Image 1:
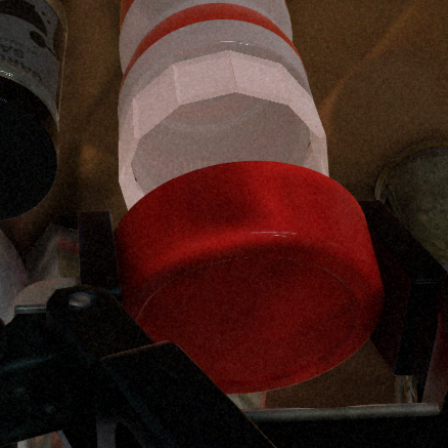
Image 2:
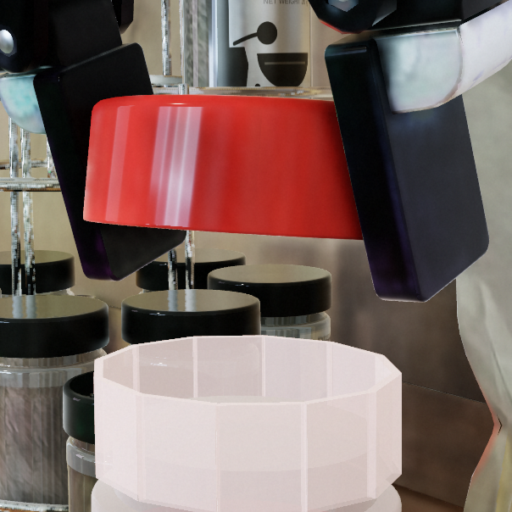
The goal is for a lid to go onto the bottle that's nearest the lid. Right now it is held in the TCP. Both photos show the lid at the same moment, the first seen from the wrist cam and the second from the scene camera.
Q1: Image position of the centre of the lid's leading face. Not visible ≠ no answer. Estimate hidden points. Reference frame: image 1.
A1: (234, 255)
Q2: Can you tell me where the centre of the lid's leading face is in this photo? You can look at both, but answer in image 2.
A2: (254, 230)
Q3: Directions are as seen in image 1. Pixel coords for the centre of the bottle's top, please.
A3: (223, 181)
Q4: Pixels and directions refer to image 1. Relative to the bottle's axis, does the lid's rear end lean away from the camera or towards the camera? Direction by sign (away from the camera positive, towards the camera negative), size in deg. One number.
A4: 7
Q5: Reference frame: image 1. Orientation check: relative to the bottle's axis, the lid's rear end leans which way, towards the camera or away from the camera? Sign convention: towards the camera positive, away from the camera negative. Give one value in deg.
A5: -7
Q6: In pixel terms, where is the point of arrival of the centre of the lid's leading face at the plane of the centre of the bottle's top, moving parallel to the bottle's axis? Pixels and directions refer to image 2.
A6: (255, 361)
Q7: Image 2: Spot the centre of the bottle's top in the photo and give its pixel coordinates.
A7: (242, 366)
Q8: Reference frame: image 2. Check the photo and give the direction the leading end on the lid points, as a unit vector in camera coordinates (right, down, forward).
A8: [-0.06, 1.00, 0.00]
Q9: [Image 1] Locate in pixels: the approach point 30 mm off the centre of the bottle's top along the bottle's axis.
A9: (239, 270)
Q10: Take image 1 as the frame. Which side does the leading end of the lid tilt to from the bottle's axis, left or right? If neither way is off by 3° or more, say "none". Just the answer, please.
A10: none
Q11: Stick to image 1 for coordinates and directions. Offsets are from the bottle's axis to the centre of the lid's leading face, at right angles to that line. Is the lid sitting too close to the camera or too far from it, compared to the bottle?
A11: Too far
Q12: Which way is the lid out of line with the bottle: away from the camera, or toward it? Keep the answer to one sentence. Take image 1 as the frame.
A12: It is out of line away from the camera.
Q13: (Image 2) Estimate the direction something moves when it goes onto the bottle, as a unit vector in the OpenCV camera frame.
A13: [0.02, 1.00, 0.08]
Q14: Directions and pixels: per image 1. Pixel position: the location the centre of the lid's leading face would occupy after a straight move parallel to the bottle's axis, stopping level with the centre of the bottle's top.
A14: (224, 194)
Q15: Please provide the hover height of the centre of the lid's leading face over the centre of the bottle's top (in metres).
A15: 0.0212
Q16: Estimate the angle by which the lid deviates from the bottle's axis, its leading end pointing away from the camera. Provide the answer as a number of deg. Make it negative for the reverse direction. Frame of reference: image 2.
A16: -5
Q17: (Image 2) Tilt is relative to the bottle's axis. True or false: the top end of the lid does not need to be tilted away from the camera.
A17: True
